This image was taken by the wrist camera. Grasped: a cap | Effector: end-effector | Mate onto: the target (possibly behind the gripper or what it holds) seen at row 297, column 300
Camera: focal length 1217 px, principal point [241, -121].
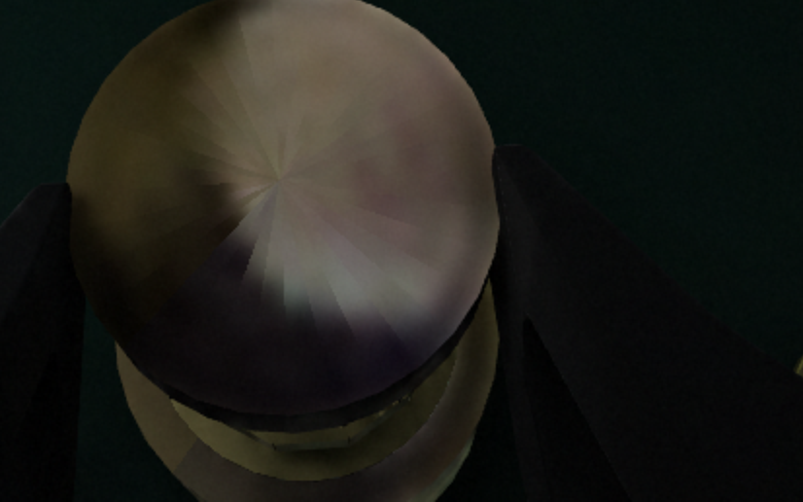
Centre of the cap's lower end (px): [285, 210]
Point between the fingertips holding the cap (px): [281, 215]
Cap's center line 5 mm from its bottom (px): [282, 192]
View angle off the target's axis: 15 degrees
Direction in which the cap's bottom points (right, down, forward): [0.10, 0.55, 0.83]
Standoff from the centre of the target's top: 39.2 mm
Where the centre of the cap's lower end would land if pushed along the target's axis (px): [307, 314]
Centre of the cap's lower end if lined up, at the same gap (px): [277, 189]

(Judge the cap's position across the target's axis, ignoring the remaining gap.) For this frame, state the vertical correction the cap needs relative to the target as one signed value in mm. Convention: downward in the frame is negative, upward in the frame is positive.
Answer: +2.1 mm

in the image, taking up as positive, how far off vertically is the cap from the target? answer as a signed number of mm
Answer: -2.1 mm
